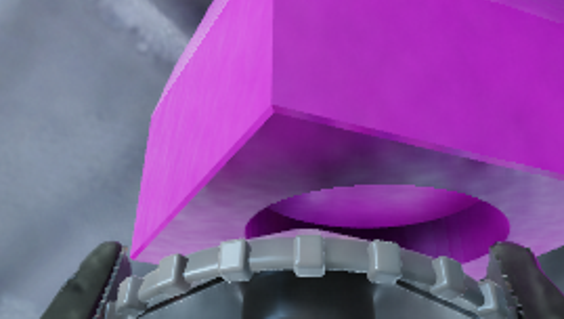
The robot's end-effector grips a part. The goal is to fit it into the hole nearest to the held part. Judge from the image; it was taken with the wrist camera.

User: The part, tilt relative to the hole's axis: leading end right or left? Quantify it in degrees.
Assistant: 0 deg
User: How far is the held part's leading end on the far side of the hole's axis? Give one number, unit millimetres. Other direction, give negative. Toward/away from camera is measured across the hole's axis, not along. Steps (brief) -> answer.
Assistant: Leading end at (306, 247), hole at (374, 237)
Gap along the axis ≈ 6.2 mm
Pushed straight in, it lands at (306, 204)
Its miss has a component of 33.4 px closer to the camera
Scale that way ≈ 2.26 px/mm
Offset = 33.4 / 2.26 = 14.8 mm
Answer: -14.8
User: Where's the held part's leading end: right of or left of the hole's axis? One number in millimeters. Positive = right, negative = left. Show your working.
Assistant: Leading end at (306, 247), hole at (374, 237)
Gap along the axis ≈ 6.2 mm
Pushed straight in, it lands at (306, 204)
Its miss has a component of 66.4 px left
Scale that way ≈ 6.27 px/mm
Offset = 66.4 / 6.27 = 10.6 mm
Answer: -10.6
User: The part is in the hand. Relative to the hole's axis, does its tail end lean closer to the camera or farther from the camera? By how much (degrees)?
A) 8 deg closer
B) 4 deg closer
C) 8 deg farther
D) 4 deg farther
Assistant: A
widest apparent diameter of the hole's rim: 266 px
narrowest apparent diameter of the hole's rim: 92 px
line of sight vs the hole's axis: 72 deg
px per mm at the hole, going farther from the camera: 2.1
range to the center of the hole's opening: 12.2 cm
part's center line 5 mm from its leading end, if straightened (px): (307, 284)
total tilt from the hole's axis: 8 deg
